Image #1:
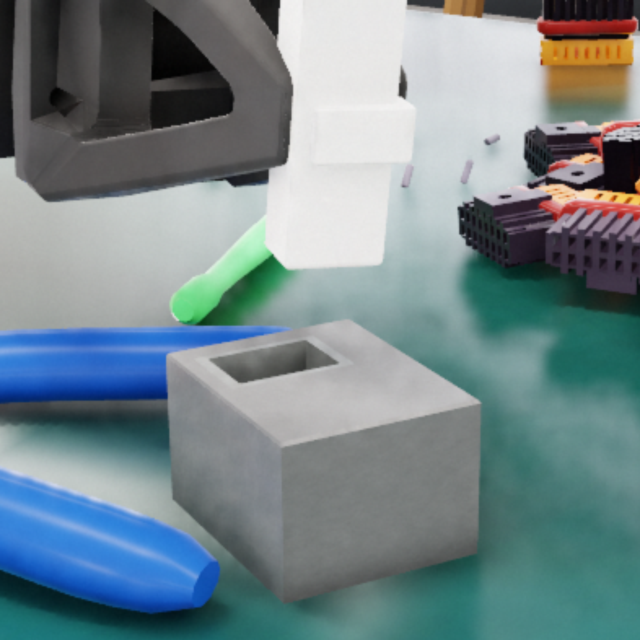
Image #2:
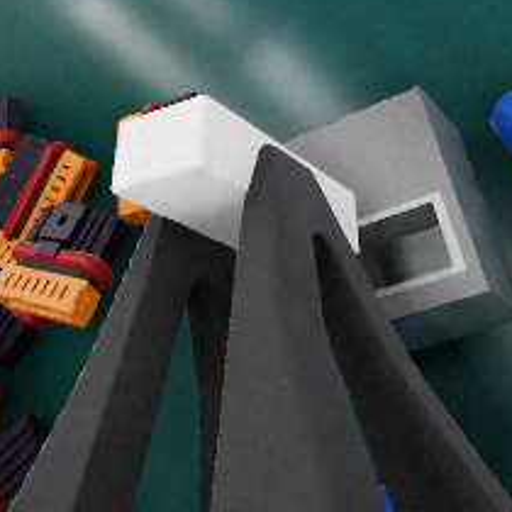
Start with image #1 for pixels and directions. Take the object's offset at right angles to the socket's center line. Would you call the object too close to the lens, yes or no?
No

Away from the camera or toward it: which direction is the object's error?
Away from the camera.

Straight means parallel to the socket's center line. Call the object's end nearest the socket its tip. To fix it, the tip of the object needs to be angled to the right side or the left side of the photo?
It needs to be angled to the right side.

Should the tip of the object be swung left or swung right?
It should be swung right.

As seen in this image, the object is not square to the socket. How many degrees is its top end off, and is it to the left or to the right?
4.8 degrees, to the right

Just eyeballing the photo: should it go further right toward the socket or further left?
It should go further left.

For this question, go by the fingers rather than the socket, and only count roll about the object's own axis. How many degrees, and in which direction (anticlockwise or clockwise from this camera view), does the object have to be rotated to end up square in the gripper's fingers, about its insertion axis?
7.6°, anticlockwise

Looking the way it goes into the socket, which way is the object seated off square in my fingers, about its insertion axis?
Clockwise

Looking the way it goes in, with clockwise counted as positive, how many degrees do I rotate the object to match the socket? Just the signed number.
-8.7
